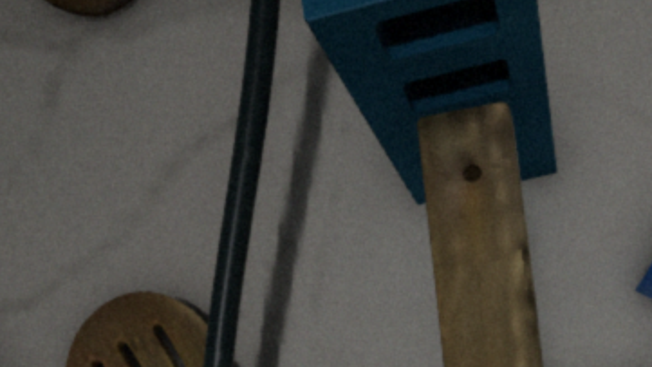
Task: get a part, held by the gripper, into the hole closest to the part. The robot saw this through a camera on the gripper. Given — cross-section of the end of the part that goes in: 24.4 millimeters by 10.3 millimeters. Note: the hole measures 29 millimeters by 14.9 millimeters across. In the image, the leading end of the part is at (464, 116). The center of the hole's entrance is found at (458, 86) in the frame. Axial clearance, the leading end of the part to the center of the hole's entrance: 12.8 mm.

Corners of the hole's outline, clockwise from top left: (400, 84), (506, 58), (512, 89), (413, 113)
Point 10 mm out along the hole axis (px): (464, 119)

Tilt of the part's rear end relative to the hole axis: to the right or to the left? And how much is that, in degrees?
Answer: Left, 4 degrees

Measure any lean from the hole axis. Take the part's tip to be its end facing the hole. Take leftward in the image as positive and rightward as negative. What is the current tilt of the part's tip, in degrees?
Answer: -4°
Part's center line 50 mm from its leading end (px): (485, 297)

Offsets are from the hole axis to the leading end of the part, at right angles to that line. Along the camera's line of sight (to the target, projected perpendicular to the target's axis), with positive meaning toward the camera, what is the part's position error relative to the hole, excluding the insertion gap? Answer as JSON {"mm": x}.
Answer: {"mm": 6}

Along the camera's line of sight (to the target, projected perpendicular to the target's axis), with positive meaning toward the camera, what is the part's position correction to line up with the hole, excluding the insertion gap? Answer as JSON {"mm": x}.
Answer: {"mm": -6}

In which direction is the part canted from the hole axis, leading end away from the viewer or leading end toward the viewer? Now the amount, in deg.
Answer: Away, 1 degree

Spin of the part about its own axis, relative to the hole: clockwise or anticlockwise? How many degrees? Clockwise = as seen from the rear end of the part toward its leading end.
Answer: Anticlockwise, 1 degree

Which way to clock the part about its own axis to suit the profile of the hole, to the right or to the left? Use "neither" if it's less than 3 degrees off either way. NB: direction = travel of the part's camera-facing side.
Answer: neither
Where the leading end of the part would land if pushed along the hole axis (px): (456, 73)
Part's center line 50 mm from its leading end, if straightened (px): (498, 296)
